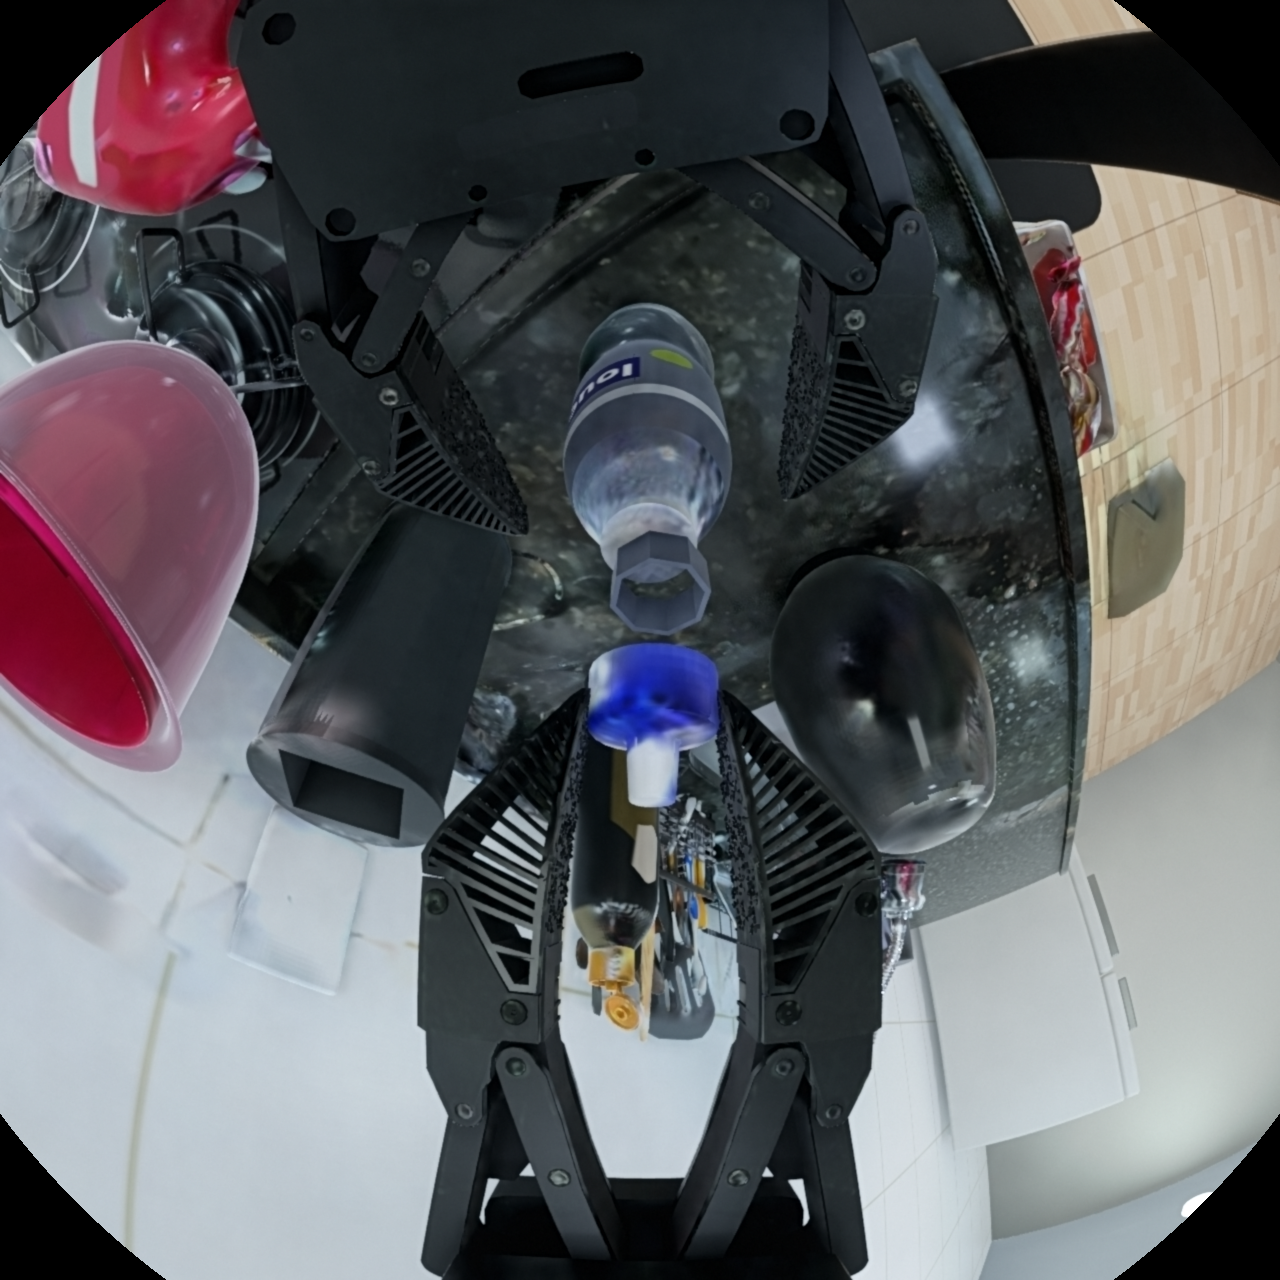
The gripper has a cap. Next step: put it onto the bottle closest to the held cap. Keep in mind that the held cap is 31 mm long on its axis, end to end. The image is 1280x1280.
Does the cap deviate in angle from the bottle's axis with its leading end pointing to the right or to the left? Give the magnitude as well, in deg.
right, 1 degree

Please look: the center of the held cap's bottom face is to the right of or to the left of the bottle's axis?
left

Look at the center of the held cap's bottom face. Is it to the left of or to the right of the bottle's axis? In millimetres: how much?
left, 1.9 mm

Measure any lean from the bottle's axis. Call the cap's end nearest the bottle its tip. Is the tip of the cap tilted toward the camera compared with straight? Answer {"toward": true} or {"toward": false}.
{"toward": true}

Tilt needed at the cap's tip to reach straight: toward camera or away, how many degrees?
Away, 16°

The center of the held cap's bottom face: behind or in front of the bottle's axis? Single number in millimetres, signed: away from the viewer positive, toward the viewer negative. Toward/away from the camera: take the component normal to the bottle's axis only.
10.6

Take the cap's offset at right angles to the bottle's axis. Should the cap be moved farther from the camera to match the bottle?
No
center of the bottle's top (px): [659, 598]
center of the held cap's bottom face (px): [653, 673]
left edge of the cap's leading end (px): [590, 673]
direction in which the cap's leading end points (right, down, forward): [0.02, -0.87, 0.50]
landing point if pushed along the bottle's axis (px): [652, 631]
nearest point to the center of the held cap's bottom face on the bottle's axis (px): [661, 640]
